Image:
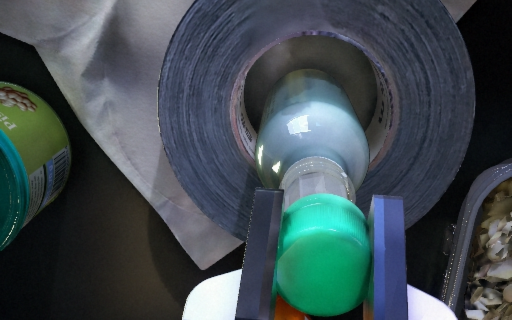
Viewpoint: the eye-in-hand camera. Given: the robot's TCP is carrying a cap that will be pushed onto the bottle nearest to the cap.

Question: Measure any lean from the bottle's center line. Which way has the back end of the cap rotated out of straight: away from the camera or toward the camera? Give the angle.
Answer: Away from the camera, 3°
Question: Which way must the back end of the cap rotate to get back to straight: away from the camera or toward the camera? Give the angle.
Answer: Toward the camera, 3°
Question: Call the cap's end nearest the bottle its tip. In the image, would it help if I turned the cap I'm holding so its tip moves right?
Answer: No
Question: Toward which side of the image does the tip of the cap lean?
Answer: Right
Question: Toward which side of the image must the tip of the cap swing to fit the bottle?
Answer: Left
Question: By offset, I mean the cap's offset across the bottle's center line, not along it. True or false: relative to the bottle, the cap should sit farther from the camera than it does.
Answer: True
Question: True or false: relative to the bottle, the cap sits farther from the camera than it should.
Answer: False
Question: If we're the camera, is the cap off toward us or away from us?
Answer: toward us
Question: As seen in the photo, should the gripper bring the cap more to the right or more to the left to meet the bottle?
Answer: It should bring it more to the left.
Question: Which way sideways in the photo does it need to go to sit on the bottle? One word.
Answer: left
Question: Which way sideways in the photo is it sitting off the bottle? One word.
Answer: right
